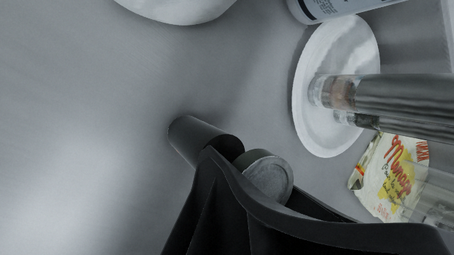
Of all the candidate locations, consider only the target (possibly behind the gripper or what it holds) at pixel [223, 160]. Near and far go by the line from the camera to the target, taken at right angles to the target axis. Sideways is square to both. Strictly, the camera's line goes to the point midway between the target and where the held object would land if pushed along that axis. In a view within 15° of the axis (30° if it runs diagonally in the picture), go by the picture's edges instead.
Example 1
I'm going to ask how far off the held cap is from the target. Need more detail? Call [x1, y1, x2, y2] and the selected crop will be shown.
[190, 110, 310, 230]
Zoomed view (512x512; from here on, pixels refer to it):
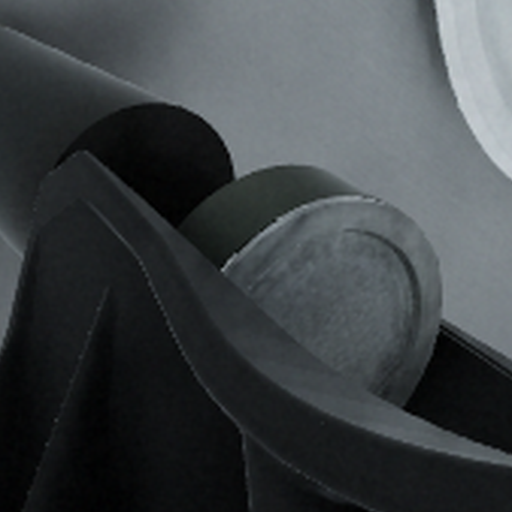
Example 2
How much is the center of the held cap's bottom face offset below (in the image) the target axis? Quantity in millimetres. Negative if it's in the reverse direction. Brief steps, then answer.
Leading end at (267, 300), target at (142, 213)
Gap along the axis ≈ 36.3 mm
Pushed straight on, it lands at (142, 211)
Its miss has a component of 1.9 px up in the image
Scale that way ≈ 5.73 px/mm
Offset = 1.9 / 5.73 = 0.3 mm
Answer: -0.3
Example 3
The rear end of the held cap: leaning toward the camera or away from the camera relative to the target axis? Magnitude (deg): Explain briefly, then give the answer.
If it were straight, the held cap would be seen about 46° from end-on
It's seen about 44° from end-on
Its rear end leans 46 - 44 = 2° toward the camera, so its leading end points away from the camera
Answer: Toward, 2°
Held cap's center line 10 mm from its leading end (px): (310, 336)
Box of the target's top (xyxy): [35, 103, 235, 319]
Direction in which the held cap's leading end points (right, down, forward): [-0.44, -0.24, 0.86]
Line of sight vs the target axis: 36°
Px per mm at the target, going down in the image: 5.7
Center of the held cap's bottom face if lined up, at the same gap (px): (266, 302)
